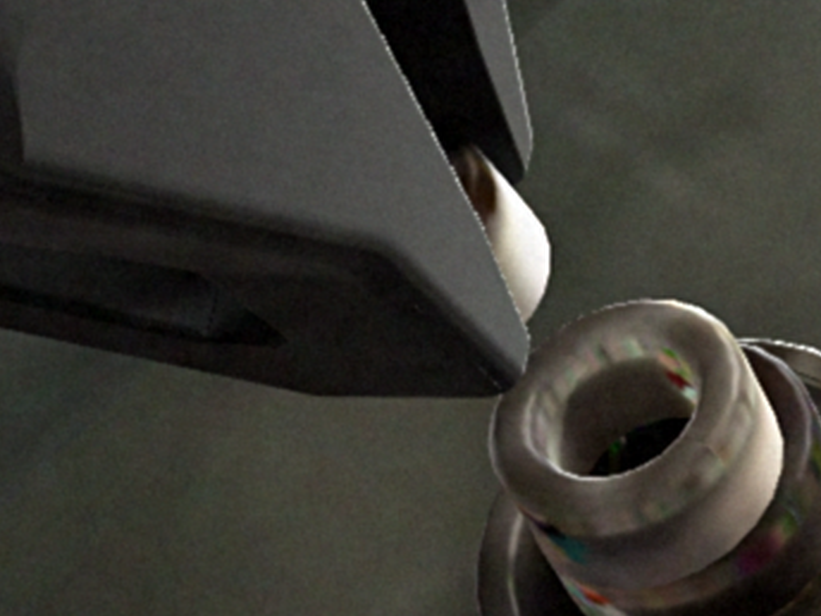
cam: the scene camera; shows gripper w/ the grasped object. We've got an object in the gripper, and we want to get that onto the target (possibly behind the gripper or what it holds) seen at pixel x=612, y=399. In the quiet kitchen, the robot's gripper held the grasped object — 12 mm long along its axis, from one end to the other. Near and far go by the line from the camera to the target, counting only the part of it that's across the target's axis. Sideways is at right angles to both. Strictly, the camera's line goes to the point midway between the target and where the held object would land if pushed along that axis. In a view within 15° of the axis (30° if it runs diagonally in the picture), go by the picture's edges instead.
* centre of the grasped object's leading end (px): (464, 282)
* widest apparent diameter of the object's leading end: 195 px
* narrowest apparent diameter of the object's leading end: 157 px
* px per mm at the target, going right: 17.2
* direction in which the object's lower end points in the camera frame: [0.22, 0.45, 0.87]
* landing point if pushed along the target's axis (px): (497, 337)
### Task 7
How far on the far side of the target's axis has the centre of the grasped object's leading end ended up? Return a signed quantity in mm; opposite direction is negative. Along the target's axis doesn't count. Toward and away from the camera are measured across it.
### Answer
9
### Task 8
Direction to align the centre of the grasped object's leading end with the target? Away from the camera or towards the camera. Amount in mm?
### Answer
towards, 9 mm
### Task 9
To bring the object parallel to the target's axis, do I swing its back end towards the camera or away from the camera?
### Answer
away
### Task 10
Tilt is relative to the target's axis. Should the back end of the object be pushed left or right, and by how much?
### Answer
Right, 8°
